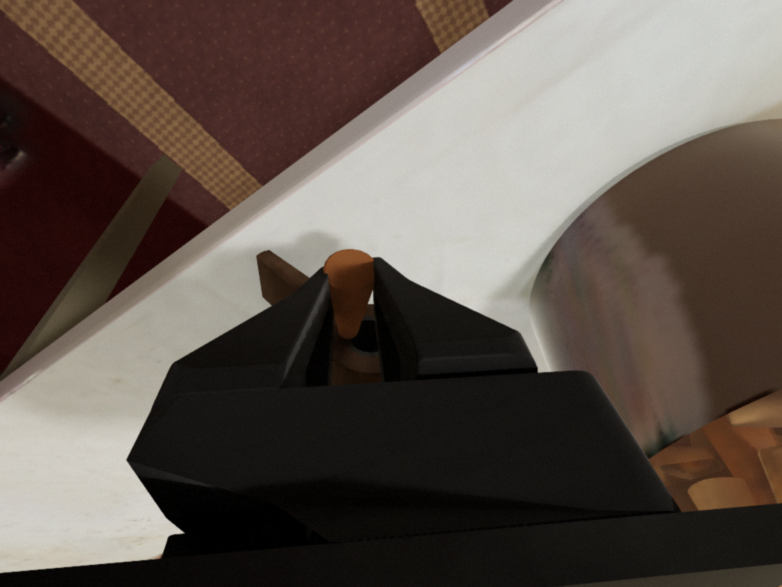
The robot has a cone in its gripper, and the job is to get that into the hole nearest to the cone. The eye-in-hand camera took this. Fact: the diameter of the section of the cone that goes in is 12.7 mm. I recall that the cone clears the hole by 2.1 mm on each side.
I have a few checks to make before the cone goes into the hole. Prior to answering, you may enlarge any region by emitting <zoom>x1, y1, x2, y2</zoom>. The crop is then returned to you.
<zoom>240, 190, 430, 380</zoom>
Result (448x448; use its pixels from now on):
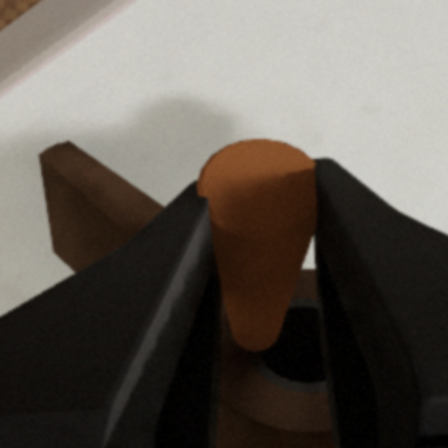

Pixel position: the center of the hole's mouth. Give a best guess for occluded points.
[306, 343]

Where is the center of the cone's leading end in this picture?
[255, 334]

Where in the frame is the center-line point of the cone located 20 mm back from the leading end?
[258, 267]

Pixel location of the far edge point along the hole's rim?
[308, 306]

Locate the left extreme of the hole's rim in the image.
[256, 339]

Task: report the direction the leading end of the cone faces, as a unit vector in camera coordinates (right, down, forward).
[-0.11, 0.58, 0.81]

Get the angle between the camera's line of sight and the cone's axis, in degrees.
30

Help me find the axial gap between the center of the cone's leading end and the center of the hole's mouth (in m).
0.001

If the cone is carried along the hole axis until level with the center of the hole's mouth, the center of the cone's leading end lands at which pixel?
[255, 340]

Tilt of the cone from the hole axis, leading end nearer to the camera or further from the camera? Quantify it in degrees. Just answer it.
11° further

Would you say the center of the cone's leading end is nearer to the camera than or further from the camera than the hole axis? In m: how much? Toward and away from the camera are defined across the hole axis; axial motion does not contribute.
0.000 m

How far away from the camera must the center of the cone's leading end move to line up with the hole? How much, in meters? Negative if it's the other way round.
0.000
